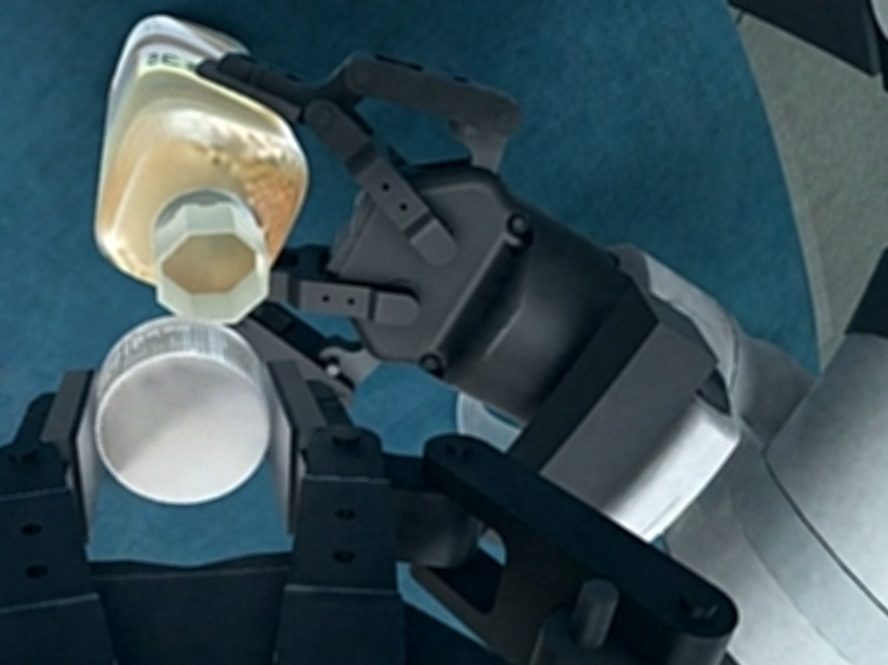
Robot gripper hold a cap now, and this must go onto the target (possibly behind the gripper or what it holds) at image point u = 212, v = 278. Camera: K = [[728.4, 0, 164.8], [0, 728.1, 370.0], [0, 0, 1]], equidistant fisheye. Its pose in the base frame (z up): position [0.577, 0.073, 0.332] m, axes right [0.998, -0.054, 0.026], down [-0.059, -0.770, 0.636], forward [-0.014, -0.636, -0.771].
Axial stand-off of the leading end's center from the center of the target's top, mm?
38.0 mm
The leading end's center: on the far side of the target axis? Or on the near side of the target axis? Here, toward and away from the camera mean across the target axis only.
far side
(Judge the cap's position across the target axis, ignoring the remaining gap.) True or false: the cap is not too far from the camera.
False
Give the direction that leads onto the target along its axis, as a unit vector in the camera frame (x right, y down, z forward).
[-0.03, -0.64, 0.77]
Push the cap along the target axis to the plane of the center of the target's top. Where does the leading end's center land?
(175, 296)
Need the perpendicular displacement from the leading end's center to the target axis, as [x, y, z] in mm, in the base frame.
[9.7, 4.9, 0.0]
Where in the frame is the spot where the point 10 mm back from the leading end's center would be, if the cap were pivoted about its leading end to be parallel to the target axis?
(183, 424)
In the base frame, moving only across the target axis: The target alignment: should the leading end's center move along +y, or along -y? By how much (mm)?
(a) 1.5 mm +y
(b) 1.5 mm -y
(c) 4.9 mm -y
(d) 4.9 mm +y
d
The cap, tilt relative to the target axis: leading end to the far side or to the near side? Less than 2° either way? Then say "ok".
far side
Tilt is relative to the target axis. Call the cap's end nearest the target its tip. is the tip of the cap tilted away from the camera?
yes
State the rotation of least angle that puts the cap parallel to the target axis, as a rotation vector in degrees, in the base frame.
[14, 1, 0]
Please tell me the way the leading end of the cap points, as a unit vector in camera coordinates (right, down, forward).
[0.00, -0.43, 0.90]
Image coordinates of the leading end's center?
(181, 393)
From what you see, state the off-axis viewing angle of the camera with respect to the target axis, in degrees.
33
